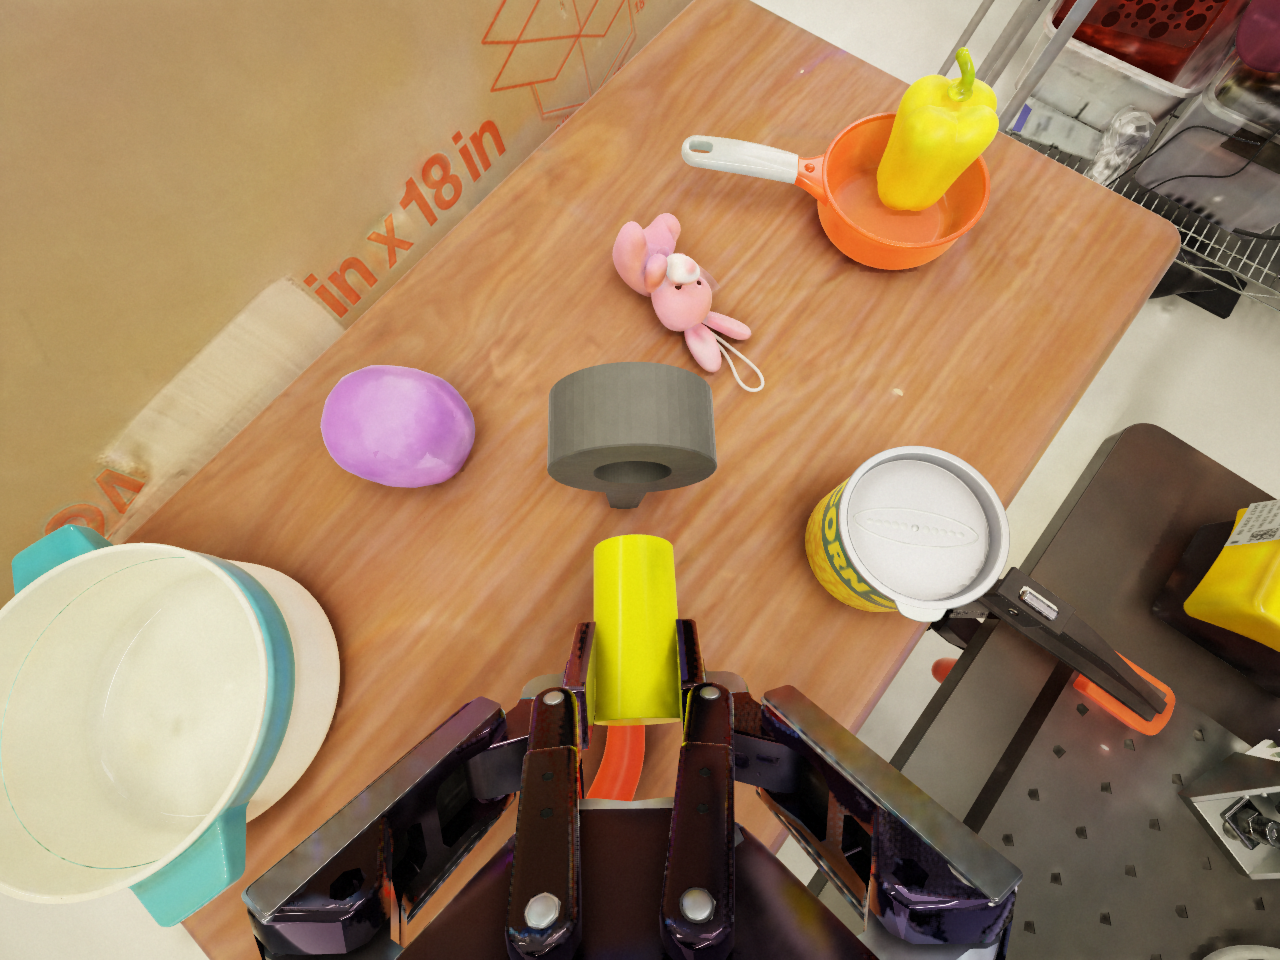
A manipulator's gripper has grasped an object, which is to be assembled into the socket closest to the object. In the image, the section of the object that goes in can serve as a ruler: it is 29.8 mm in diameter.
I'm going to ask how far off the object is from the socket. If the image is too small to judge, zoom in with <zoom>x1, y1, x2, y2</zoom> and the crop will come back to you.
<zoom>490, 390, 860, 760</zoom>
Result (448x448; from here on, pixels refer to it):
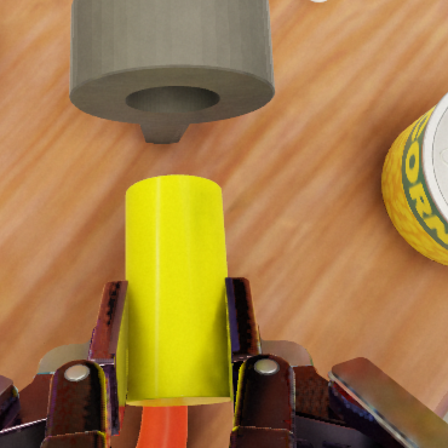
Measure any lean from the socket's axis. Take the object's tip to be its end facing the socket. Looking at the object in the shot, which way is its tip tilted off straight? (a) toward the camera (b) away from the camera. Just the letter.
b
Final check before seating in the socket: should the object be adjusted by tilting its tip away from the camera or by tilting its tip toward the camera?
It should be adjusted by tilting its tip 12.9° toward the camera.
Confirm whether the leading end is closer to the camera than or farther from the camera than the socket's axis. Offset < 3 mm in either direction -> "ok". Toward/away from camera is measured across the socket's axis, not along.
ok
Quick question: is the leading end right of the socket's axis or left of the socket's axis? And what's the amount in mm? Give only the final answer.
0 mm
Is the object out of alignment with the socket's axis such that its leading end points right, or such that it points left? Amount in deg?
0.6 deg left
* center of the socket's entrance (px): (172,100)
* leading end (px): (173,192)
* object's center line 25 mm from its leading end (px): (176,273)
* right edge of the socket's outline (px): (220,99)
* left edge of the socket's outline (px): (124,101)
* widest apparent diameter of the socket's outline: 95 px
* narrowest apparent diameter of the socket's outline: 27 px
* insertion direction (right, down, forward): [-0.03, -0.96, 0.27]
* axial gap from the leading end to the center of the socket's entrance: 30 mm
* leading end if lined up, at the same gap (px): (174,193)
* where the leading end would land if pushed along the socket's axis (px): (171,98)
